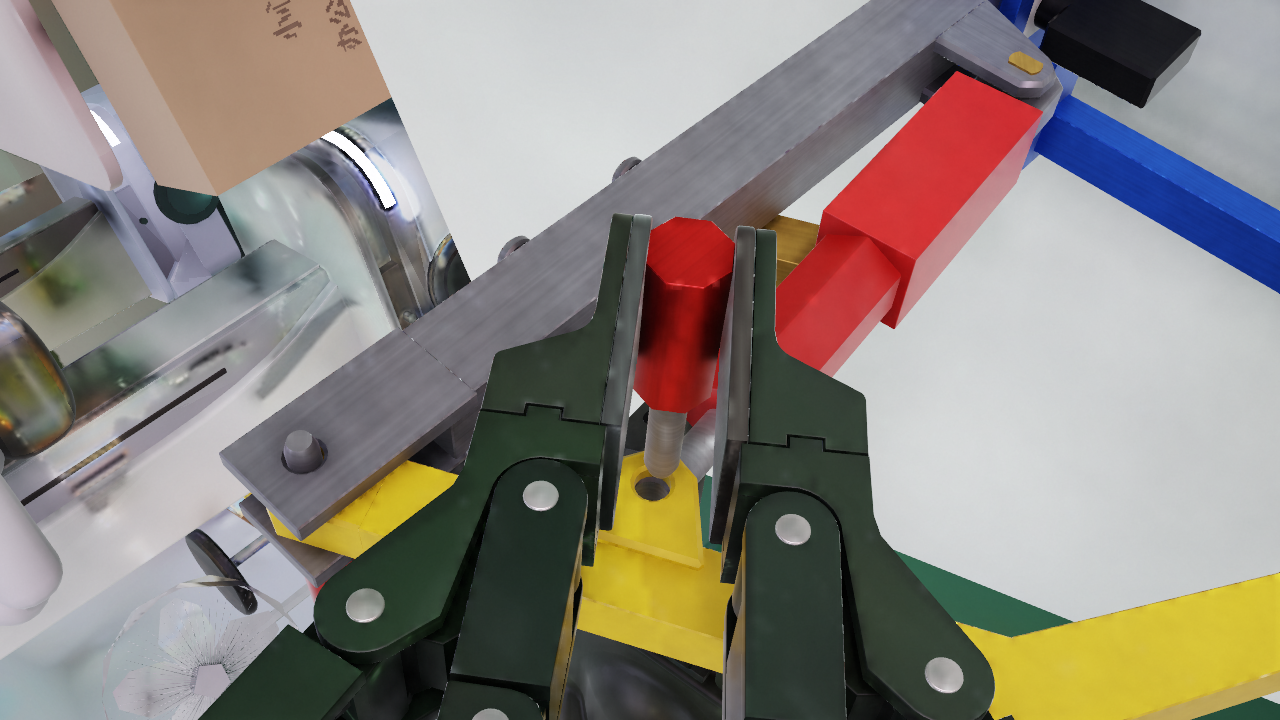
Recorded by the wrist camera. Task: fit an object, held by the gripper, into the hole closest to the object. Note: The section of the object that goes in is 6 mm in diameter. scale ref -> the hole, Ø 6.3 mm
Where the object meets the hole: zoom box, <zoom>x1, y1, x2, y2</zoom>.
<zoom>560, 350, 770, 560</zoom>
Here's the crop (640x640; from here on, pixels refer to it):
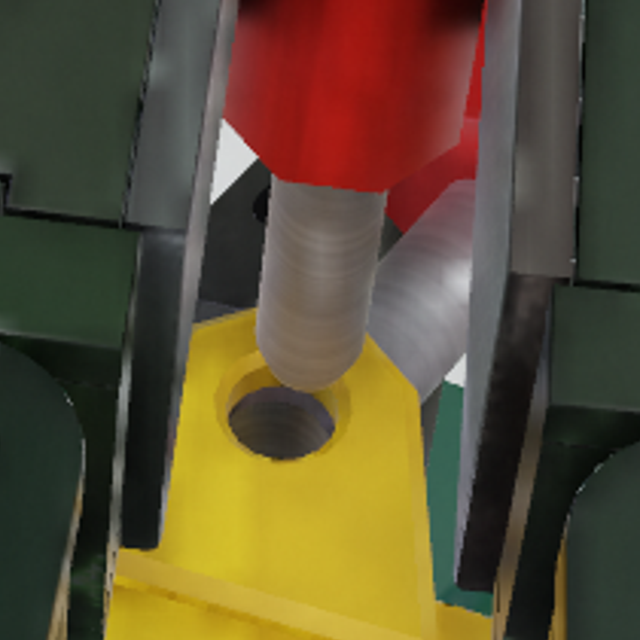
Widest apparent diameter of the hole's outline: 114 px
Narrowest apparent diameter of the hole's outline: 94 px
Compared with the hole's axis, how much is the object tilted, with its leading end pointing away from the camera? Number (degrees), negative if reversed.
+4
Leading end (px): [307, 357]
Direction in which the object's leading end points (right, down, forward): [-0.05, 0.58, 0.81]
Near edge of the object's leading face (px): [301, 399]
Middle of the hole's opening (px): [282, 406]
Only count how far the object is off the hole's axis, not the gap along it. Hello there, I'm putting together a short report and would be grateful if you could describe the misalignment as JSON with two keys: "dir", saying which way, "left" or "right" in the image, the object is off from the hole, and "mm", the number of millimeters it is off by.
{"dir": "right", "mm": 1.0}
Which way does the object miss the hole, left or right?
right
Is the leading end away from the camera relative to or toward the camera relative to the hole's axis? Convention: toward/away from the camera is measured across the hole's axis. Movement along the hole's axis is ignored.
Toward
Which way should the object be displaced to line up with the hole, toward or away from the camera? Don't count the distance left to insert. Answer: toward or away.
away
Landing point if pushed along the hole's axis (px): [296, 437]
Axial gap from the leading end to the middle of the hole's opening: 8.0 mm
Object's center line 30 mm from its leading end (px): [348, 43]
